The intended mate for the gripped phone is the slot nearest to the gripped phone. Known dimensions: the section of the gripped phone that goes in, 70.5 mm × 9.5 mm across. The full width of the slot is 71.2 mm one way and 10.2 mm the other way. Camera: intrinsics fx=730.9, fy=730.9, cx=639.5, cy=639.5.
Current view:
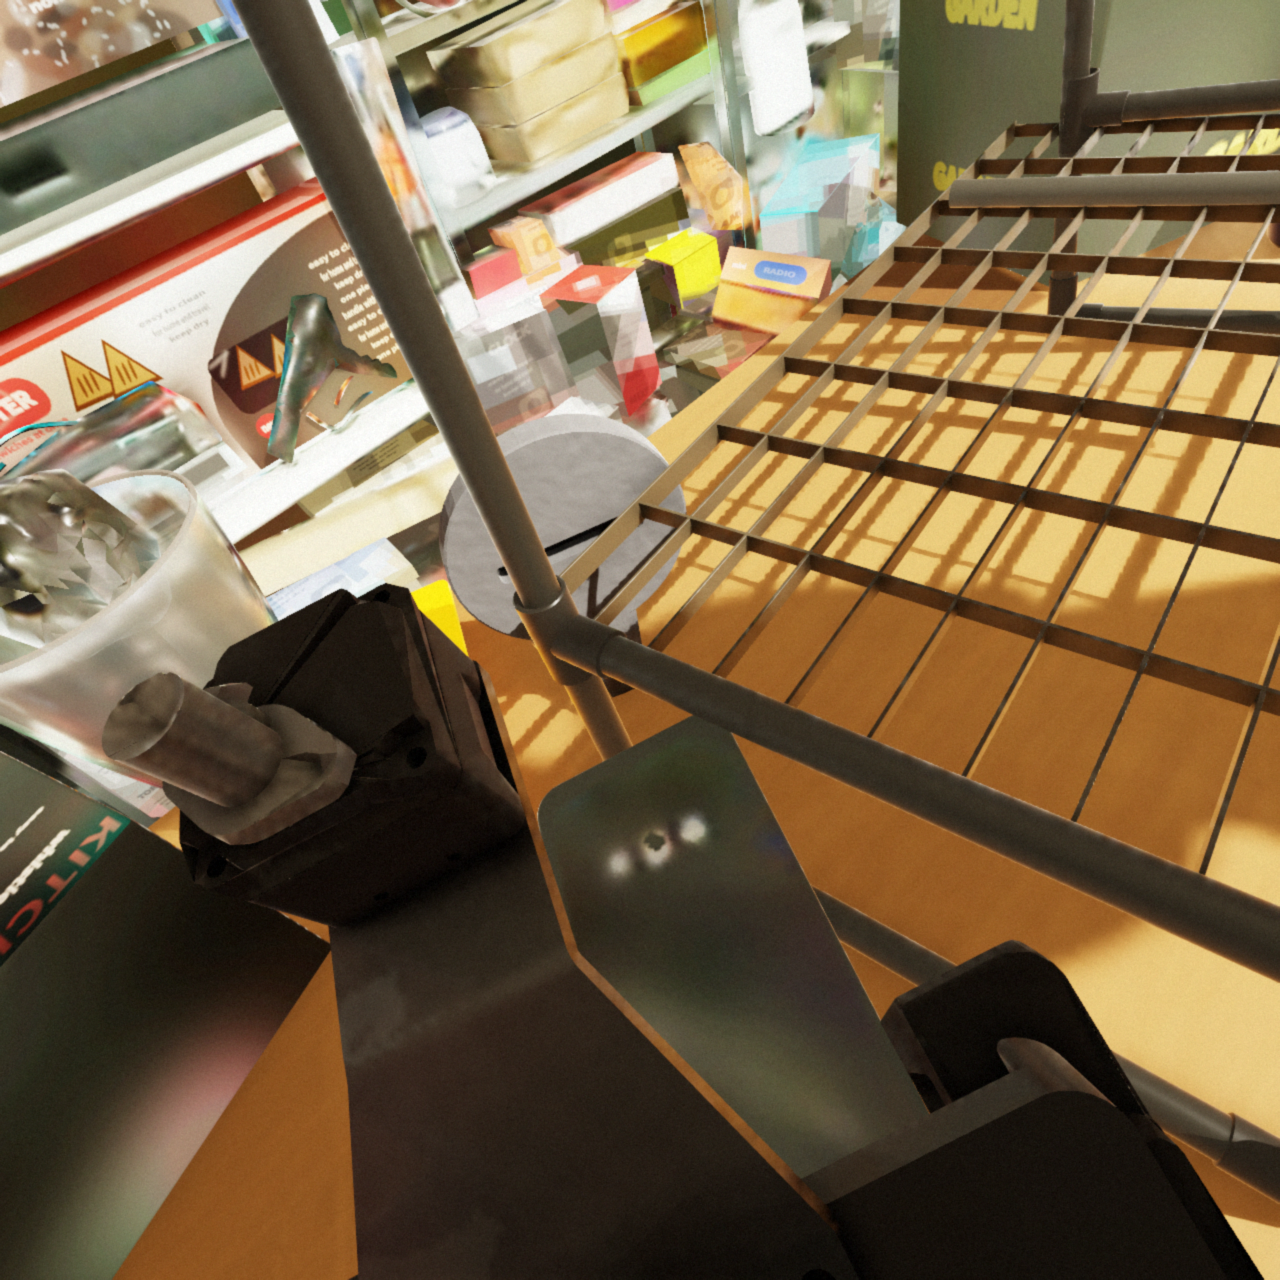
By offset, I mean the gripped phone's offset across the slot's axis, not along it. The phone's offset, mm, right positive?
-15 mm
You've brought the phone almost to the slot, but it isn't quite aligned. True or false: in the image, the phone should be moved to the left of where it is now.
False
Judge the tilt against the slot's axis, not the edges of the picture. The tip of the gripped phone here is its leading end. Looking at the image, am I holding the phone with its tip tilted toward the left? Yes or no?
No
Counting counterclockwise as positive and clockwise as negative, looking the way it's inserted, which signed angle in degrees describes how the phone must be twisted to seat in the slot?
-8°
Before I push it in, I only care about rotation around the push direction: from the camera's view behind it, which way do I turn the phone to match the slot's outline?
Clockwise
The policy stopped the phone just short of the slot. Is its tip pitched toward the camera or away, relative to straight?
Its tip is pitched away from the camera.
